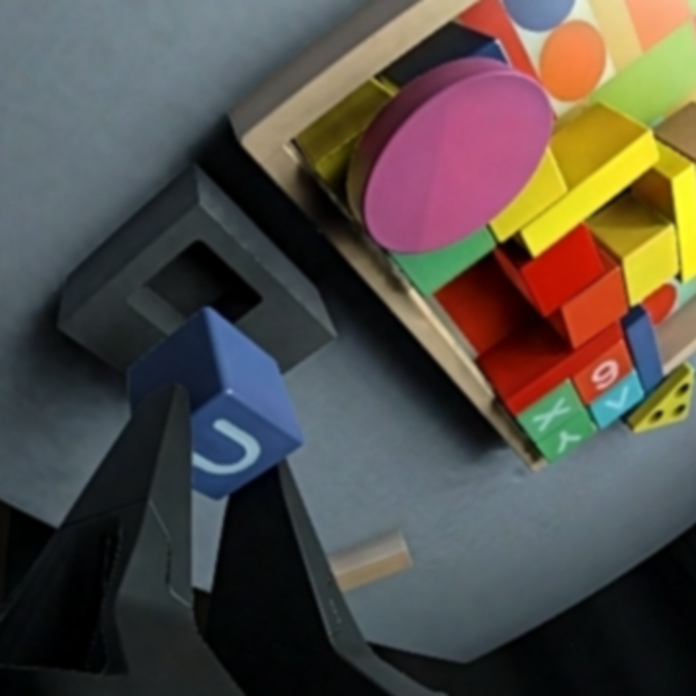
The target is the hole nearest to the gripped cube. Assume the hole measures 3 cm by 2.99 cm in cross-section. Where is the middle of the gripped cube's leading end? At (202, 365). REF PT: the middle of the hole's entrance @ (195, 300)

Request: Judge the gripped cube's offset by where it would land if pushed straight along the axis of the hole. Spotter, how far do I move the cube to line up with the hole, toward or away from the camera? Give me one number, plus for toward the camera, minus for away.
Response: +2.2 mm
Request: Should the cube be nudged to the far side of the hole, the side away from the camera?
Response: No
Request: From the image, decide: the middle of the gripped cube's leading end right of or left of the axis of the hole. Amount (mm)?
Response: Left, 0.5 mm
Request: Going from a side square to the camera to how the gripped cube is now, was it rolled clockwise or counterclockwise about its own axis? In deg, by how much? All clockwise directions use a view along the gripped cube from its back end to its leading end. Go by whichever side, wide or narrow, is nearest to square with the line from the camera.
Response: Counterclockwise, 34°
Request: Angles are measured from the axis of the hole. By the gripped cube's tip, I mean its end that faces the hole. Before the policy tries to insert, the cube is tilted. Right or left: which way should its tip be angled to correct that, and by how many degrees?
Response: Right, 3 degrees
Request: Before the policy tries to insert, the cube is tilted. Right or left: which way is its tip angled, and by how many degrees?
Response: Left, 3 degrees
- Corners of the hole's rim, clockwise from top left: (124, 300), (198, 237), (265, 299), (193, 354)
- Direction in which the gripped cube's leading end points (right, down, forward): [-0.30, -0.60, 0.74]
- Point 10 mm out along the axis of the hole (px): (198, 320)
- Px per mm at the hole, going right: 3.4
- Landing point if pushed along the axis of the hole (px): (194, 306)
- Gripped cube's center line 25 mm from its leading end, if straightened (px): (212, 437)
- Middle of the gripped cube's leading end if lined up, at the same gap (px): (203, 359)
